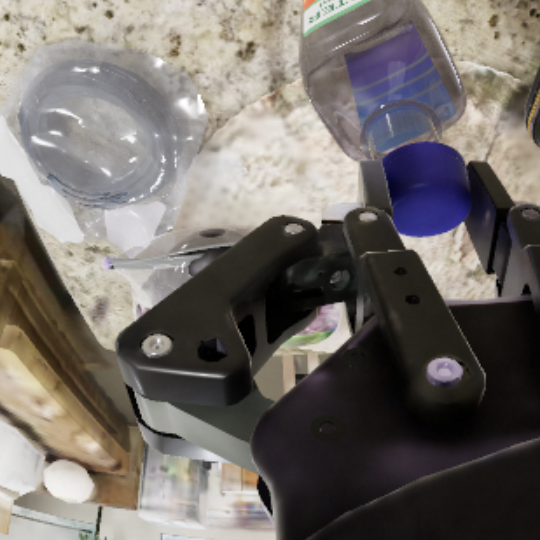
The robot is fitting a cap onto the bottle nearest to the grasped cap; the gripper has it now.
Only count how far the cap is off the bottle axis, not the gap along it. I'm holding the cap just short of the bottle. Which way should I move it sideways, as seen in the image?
Left.

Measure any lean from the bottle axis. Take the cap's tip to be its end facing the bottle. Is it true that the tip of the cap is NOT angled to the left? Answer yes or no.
yes

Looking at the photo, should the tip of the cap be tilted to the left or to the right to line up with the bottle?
To the left.

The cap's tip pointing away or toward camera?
toward
